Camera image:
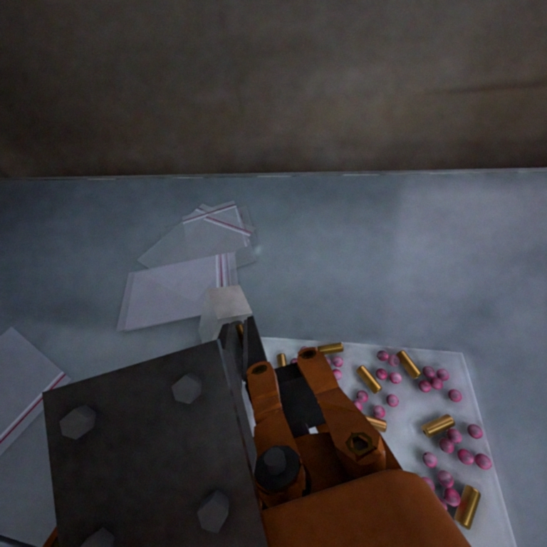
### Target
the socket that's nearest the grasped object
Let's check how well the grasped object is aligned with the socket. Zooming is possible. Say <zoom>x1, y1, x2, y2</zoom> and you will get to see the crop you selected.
<zoom>190, 270, 290, 370</zoom>
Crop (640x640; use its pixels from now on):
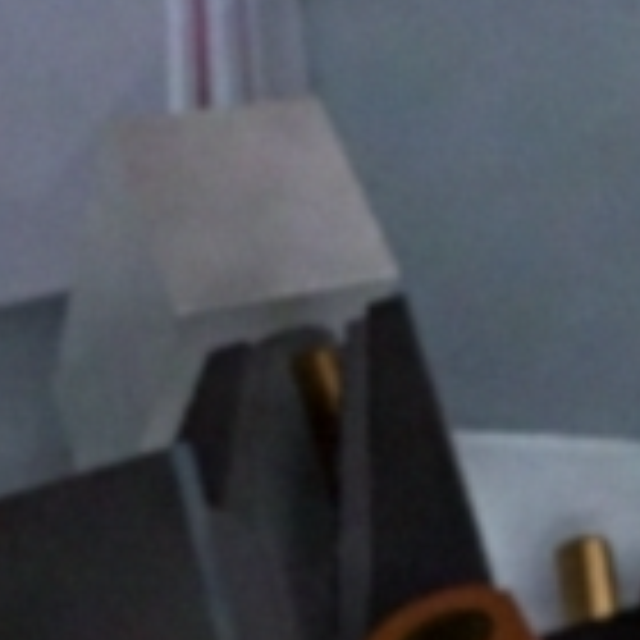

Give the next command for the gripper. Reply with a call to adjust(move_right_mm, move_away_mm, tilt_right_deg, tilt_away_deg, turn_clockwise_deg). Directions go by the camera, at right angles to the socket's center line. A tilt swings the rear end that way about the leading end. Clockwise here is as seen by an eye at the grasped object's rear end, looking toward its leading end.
adjust(-2.2, 8.0, 0, -1, 0)
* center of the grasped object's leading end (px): (307, 364)
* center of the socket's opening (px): (284, 361)
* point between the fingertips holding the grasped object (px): (336, 429)
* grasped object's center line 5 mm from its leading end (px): (323, 403)
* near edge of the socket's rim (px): (272, 333)
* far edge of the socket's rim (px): (295, 387)
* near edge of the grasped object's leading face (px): (301, 348)
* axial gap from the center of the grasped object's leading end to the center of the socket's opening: 6.0 mm
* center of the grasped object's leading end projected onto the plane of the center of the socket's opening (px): (289, 319)
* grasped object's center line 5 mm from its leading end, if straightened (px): (323, 402)
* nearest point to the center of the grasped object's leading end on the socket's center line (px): (301, 405)
